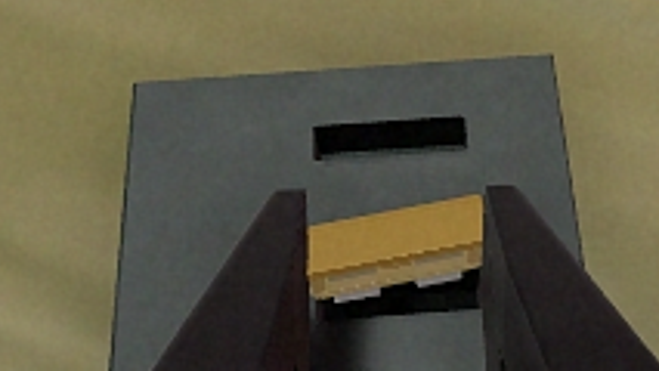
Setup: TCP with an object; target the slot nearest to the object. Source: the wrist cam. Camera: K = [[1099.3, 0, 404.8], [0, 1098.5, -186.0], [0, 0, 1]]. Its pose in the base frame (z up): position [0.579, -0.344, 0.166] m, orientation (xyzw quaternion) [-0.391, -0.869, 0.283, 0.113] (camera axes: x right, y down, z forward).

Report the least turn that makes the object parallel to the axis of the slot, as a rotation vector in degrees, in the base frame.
[-2, 2, 0]
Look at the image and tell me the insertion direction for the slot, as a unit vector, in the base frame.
[0.00, 0.00, -1.00]
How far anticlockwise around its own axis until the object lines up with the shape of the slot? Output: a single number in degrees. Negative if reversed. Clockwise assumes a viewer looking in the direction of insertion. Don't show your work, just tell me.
-7
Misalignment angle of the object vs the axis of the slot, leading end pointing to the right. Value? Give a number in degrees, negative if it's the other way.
0
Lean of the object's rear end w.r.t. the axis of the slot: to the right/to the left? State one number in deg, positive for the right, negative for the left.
0
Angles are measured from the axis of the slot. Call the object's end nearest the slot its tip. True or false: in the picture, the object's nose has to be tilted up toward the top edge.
True
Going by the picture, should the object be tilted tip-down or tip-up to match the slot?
tip-up
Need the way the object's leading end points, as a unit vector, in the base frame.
[0.04, 0.04, -1.00]
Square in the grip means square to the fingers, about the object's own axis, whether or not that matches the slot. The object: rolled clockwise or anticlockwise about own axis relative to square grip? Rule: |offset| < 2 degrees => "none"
Anticlockwise
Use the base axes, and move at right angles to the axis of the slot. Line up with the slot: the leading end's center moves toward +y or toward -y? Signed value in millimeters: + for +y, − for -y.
-1
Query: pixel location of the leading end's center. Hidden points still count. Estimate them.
(398, 288)
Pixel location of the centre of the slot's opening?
(398, 294)
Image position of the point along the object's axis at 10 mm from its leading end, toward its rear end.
(395, 259)
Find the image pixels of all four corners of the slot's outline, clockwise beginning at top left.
(315, 280), (479, 268), (483, 309), (315, 321)
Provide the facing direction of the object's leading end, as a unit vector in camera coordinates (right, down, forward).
[0.03, 0.63, 0.78]
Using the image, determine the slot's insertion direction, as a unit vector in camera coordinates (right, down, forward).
[0.02, 0.58, 0.81]
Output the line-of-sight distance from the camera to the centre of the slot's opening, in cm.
13.7 cm
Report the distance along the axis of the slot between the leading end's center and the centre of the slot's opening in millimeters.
Can't tell exactly when looking along the axis: probably 1 to 16 mm. A side view would help.
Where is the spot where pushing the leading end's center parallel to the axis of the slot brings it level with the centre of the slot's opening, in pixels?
(400, 301)
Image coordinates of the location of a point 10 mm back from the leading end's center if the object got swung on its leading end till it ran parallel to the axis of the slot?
(395, 265)
